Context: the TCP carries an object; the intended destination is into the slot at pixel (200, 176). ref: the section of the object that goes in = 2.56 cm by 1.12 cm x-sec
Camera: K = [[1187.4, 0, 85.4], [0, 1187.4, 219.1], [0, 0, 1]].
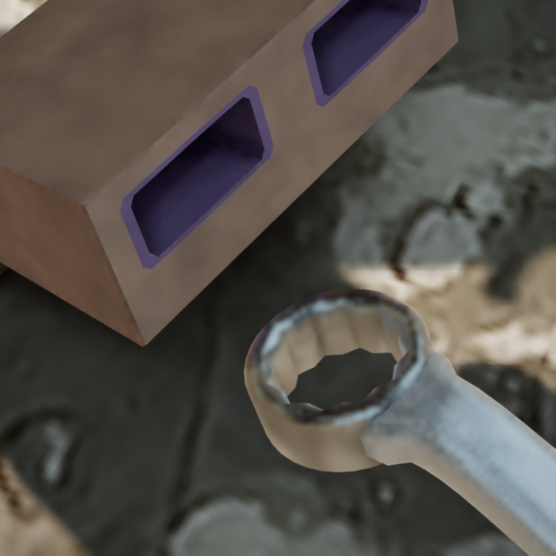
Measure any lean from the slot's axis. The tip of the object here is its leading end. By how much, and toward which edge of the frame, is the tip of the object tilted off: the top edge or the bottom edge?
3° toward the bottom edge
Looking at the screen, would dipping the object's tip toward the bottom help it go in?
No
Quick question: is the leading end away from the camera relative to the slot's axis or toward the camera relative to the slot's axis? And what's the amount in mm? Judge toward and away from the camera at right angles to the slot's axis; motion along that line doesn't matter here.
0 mm
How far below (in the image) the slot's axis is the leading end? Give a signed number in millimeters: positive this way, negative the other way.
+19
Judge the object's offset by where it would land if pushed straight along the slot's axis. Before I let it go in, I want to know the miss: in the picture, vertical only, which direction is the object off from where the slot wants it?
Down
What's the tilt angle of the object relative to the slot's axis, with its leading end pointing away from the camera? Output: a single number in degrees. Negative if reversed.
+4
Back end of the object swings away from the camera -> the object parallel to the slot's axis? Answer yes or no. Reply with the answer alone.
Yes
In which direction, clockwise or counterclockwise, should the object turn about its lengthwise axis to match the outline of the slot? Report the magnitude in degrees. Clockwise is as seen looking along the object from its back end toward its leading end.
0°
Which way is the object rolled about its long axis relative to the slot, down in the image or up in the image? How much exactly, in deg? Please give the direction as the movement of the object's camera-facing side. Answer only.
0°
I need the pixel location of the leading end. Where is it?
(273, 345)
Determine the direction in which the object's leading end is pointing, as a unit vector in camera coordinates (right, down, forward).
[-0.63, -0.26, 0.73]
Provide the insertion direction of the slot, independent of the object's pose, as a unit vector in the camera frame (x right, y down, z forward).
[-0.64, -0.33, 0.69]
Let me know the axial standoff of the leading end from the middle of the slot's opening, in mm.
27 mm
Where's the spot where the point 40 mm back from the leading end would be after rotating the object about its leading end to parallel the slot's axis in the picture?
(519, 476)
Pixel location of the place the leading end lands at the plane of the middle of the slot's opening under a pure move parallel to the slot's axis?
(149, 279)
